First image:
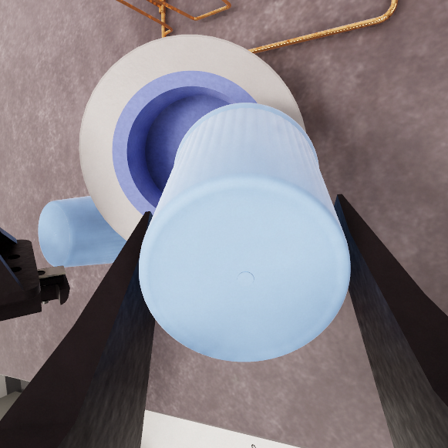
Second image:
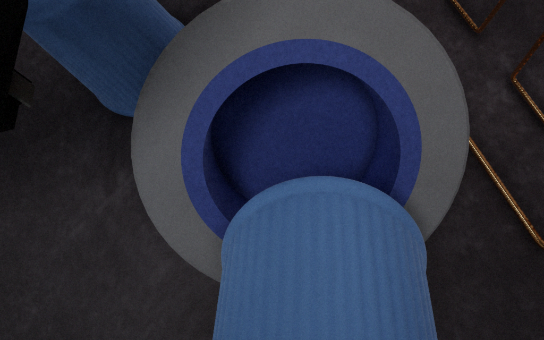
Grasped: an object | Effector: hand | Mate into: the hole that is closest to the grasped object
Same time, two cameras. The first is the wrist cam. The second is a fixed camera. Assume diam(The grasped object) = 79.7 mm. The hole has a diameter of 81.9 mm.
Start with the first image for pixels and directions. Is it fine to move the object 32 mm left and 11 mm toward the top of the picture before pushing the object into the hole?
No. Tilt the object's tail end 9.1° toward the top of the picture, pivoting on its leading end. Then make that move, and guide it straight in.
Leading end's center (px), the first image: (246, 177)
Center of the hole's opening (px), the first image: (194, 156)
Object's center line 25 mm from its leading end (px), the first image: (246, 190)
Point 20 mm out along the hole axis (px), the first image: (188, 157)
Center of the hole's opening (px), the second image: (302, 164)
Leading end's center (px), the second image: (321, 263)
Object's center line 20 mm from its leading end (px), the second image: (321, 300)
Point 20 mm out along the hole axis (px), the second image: (308, 184)
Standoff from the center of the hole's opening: 22 mm
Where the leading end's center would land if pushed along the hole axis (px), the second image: (313, 233)
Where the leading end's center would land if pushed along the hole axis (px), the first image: (247, 174)
